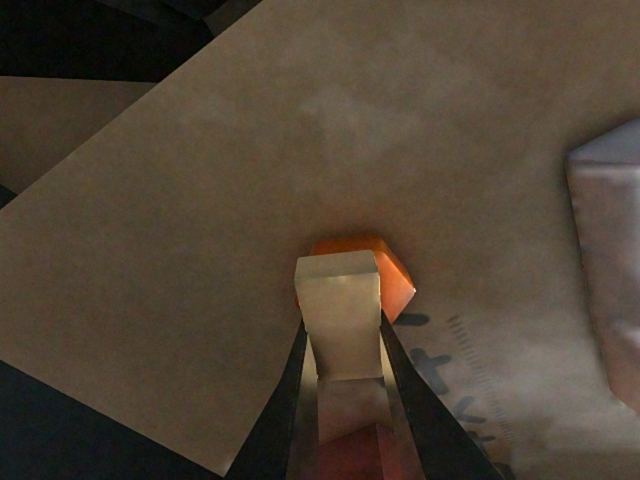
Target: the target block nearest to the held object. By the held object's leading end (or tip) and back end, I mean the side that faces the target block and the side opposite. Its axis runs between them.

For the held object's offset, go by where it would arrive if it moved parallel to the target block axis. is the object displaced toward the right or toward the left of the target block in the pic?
toward the left
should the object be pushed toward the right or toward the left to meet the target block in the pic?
toward the right
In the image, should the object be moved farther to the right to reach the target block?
Yes
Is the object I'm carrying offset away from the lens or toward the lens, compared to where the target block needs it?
It's offset away from the lens.
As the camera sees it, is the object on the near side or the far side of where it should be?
the far side
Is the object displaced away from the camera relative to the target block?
Yes
